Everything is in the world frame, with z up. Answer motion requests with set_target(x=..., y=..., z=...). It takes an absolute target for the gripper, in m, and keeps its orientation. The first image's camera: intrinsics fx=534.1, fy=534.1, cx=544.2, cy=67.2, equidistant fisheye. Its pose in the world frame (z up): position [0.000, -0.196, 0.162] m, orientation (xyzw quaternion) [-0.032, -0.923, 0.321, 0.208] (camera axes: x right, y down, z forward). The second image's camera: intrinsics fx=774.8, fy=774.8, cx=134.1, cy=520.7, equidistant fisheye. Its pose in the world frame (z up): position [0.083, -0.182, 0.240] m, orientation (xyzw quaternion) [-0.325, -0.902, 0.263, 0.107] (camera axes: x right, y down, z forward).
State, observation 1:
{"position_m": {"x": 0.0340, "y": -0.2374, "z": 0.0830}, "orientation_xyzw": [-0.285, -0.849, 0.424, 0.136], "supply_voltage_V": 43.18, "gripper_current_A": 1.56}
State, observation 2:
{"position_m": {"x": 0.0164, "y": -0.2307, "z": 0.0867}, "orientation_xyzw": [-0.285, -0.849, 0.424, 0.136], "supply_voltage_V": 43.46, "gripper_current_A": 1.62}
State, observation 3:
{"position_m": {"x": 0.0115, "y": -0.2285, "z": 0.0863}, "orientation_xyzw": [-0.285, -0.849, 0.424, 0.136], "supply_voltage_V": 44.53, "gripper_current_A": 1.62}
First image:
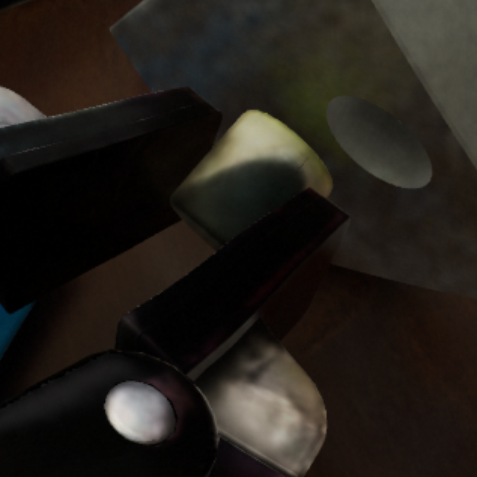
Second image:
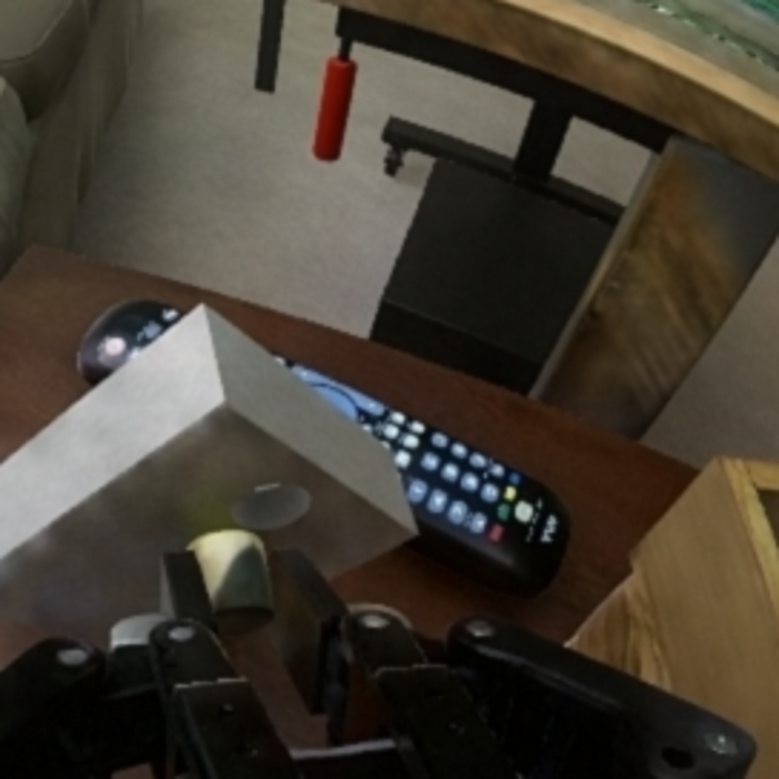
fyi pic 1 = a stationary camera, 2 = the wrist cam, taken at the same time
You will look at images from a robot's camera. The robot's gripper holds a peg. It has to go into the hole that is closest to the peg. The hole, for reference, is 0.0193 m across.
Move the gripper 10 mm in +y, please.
set_target(x=0.0115, y=-0.2185, z=0.0863)
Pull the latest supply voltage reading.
44.53 V
